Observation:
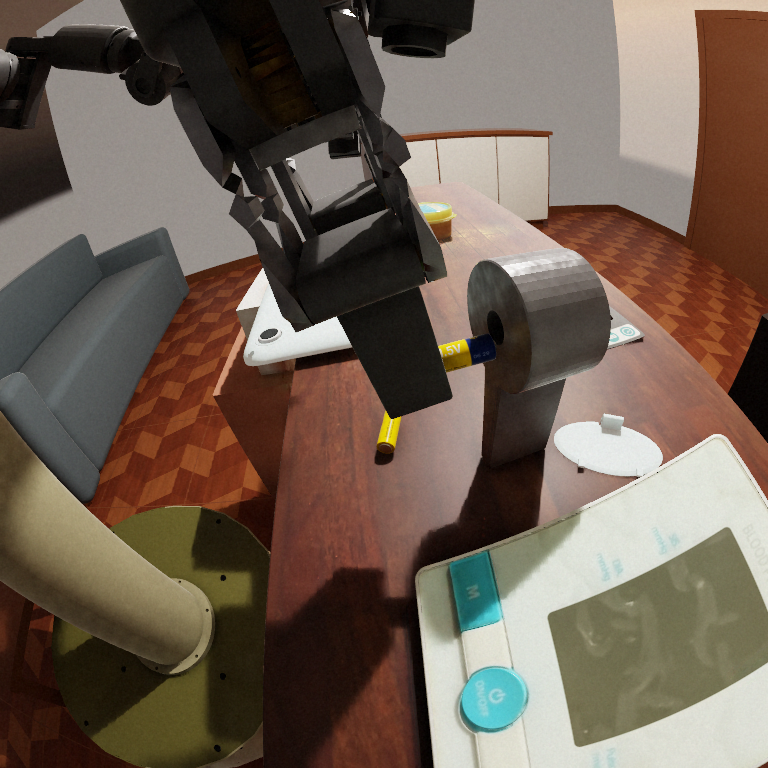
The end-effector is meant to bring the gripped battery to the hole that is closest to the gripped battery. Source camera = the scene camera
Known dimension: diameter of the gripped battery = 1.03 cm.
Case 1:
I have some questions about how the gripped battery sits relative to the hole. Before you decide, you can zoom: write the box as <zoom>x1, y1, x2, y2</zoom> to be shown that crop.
<zoom>410, 290, 540, 420</zoom>
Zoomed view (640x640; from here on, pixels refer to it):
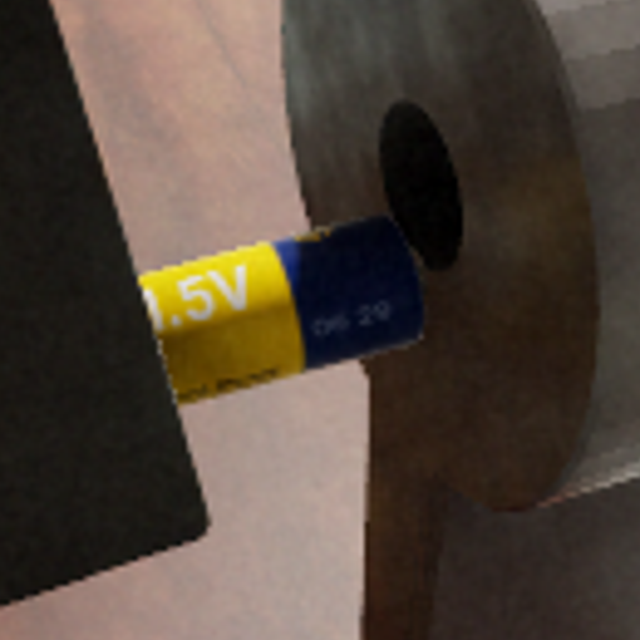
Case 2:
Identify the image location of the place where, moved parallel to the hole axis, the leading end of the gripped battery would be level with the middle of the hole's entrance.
(453, 263)
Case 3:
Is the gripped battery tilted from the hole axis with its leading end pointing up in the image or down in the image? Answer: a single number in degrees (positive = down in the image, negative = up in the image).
0
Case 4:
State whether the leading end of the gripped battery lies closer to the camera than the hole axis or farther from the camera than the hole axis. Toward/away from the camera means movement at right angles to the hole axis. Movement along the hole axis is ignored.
closer
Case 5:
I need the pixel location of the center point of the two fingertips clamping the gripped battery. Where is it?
(4, 408)
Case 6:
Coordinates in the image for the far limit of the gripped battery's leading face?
(406, 274)
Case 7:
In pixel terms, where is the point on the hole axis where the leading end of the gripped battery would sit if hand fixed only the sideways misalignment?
(387, 194)
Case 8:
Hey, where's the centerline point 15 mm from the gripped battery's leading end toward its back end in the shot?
(235, 321)
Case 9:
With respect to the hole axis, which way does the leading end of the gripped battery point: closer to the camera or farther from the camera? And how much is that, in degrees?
10 degrees closer
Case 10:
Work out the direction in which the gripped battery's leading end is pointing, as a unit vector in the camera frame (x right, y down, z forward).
[0.96, -0.26, -0.07]
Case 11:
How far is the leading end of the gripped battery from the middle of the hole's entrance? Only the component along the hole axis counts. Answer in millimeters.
2.9 mm
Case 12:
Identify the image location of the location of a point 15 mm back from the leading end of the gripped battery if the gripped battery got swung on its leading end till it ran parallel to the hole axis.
(242, 318)
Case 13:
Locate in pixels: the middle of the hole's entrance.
(419, 186)
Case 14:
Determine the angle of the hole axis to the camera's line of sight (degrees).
65
